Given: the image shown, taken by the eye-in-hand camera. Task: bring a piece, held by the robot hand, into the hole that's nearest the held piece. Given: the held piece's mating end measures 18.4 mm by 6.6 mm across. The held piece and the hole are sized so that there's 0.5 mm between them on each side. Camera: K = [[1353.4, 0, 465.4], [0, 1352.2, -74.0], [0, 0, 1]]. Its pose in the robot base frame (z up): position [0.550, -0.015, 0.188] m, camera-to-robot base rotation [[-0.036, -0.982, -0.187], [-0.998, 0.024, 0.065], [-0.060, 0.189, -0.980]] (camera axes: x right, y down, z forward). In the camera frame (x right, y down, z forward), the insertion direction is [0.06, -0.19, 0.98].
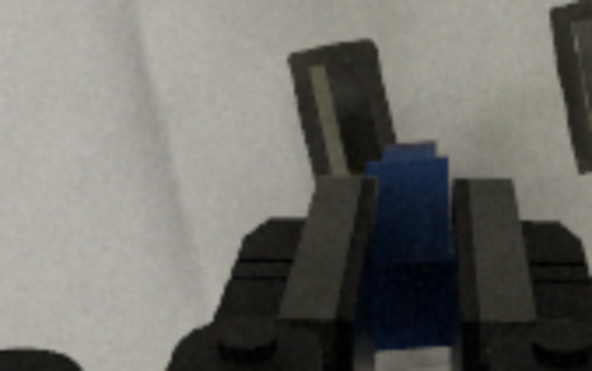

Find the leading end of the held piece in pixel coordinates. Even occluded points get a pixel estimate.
(416, 212)
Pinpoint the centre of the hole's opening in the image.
(348, 130)
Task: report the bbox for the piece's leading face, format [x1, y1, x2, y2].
[383, 140, 448, 283]
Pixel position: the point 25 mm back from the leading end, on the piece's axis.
(412, 301)
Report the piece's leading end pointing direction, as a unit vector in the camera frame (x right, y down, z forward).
[-0.02, -0.17, 0.98]
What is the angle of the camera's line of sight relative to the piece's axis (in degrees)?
22 deg
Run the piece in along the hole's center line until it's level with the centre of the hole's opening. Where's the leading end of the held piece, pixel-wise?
(426, 170)
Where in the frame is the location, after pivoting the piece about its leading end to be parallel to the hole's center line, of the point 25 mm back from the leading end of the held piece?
(394, 304)
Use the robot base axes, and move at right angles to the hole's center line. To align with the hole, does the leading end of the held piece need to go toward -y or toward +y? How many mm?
+y, 10.3 mm
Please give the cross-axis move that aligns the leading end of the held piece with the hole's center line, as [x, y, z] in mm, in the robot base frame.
[5.8, 10.3, 0.0]
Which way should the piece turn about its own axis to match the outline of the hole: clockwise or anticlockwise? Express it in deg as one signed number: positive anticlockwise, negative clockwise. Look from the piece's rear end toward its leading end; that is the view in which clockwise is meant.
6
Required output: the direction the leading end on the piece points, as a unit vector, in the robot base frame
[-0.01, 0.08, -1.00]
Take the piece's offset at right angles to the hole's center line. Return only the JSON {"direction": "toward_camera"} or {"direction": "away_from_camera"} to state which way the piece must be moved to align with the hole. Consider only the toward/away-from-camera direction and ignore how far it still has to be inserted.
{"direction": "toward_camera"}
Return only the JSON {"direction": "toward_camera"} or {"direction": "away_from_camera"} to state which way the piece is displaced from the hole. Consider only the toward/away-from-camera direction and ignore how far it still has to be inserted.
{"direction": "away_from_camera"}
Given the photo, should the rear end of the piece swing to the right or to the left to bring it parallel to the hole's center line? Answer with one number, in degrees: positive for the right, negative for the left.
-4
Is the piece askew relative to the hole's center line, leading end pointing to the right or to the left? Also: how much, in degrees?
Left, 4 deg
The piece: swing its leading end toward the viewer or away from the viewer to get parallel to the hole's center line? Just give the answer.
Toward
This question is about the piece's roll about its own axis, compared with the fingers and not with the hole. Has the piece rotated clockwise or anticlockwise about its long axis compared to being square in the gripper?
Anticlockwise
